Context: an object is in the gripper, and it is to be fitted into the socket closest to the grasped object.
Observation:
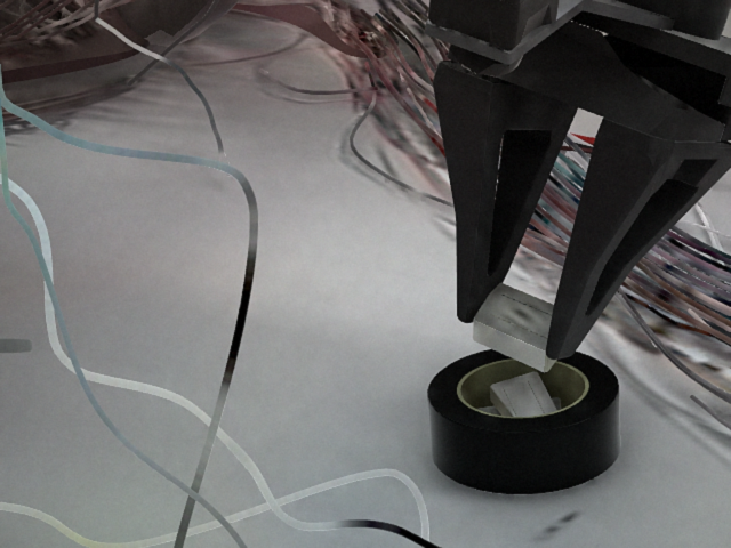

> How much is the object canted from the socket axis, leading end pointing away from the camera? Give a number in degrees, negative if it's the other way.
14
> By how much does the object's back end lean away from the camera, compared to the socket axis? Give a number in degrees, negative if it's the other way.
-14
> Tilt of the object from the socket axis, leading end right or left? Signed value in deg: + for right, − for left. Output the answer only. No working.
-6
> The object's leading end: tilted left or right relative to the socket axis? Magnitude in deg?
left, 6°
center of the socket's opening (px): (522,387)
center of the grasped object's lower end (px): (520,338)
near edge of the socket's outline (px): (524,416)
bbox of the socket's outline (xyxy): [460, 359, 585, 416]
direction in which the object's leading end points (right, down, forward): [-0.03, 0.78, 0.62]
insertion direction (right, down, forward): [0.07, 0.91, 0.41]
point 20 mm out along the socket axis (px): (519,326)
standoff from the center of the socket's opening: 16.6 mm
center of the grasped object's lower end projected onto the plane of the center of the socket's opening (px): (522,387)
